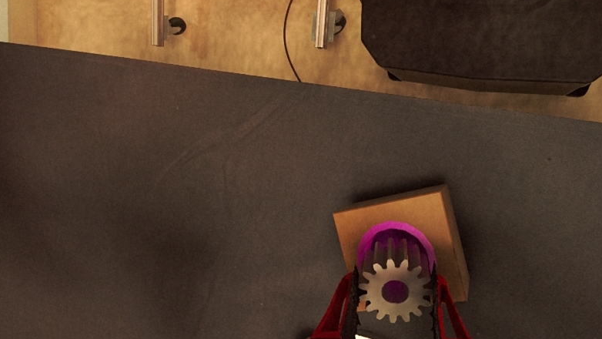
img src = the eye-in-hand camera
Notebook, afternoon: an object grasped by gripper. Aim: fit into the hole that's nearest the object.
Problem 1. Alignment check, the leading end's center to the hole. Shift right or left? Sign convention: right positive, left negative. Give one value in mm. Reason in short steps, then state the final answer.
Leading end at (395, 267), hole at (395, 261)
Gap along the axis ≈ 10.0 mm
Pushed straight in, it lands at (398, 262)
Its miss has a component of 3.5 px right
Scale that way ≈ 1.5 px/mm
Offset = 3.5 / 1.5 = 2.3 mm
So: -2.3
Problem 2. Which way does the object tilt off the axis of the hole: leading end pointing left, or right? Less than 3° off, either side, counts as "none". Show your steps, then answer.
Leading end at (395, 267)
20 mm back along its center line: (395, 286)
If it were straight, that would be at (386, 279)
The difference has a component of 8.4 px right
At about 1.72 px/mm, that's 8.4 / 1.72 = 4.9 mm
Its back end leans asin(4.9 / 20) = 14° that way, so its leading end points left
So: left
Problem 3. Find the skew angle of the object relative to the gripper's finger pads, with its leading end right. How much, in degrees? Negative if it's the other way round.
0
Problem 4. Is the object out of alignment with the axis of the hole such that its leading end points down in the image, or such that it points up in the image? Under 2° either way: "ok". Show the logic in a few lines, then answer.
Leading end at (395, 267)
20 mm back along its center line: (395, 286)
If it were straight, that would be at (386, 279)
The difference has a component of 6.5 px down in the image
At about 1.68 px/mm, that's 6.5 / 1.68 = 3.9 mm
Its back end leans asin(3.9 / 20) = 11° that way, so its leading end points up in the image
So: up
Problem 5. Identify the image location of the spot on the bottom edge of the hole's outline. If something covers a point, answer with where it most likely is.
(394, 293)
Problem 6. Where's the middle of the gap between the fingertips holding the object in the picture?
(395, 274)
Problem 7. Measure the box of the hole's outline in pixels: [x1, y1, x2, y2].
[363, 228, 429, 293]
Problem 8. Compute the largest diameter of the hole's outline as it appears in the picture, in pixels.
69 px
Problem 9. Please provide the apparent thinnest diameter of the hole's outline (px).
61 px
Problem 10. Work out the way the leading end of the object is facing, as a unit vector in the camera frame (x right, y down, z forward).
[0.08, -0.30, 0.95]
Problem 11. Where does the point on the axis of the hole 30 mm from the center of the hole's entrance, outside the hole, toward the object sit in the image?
(382, 278)
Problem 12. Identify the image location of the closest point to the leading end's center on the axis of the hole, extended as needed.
(391, 266)
